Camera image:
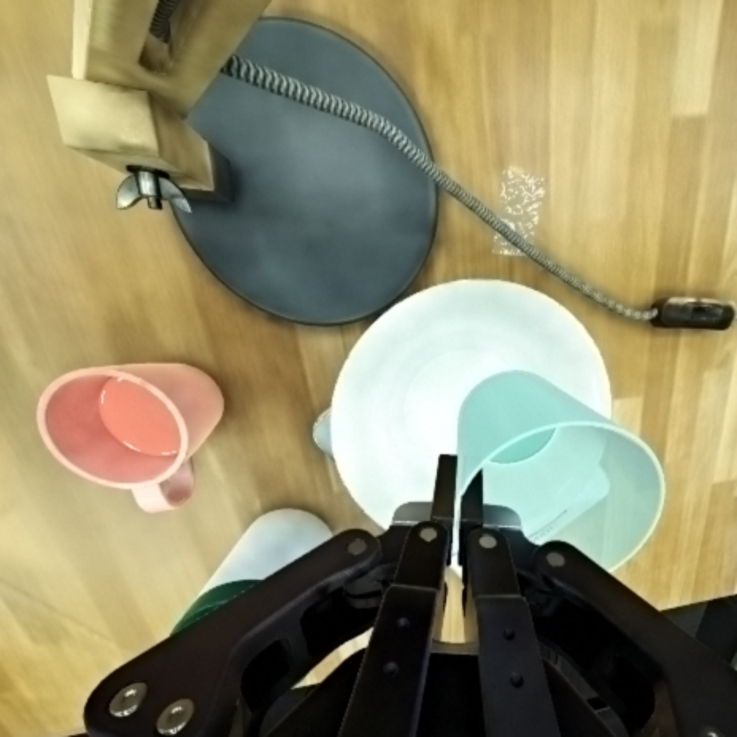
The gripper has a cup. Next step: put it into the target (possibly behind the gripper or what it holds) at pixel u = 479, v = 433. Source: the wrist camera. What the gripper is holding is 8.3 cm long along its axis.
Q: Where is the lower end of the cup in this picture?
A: (509,419)
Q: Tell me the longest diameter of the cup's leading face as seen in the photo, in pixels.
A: 105
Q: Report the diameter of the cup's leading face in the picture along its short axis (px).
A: 91
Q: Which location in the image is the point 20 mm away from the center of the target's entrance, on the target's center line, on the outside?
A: (487,446)
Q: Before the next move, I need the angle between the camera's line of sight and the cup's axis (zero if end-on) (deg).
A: 29
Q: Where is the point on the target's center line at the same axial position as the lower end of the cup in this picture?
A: (481,436)
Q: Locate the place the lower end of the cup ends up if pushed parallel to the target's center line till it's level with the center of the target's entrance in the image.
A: (507,417)
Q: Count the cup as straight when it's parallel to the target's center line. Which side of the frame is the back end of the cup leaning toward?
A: Left
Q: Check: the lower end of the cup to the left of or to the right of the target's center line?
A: right
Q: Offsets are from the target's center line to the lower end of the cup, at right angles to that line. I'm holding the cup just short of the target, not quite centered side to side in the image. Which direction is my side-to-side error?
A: Rightward.
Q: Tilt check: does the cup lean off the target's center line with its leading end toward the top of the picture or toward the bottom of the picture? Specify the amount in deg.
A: 8° up
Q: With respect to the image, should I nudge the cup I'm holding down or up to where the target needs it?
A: down
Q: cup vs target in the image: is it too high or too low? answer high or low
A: high
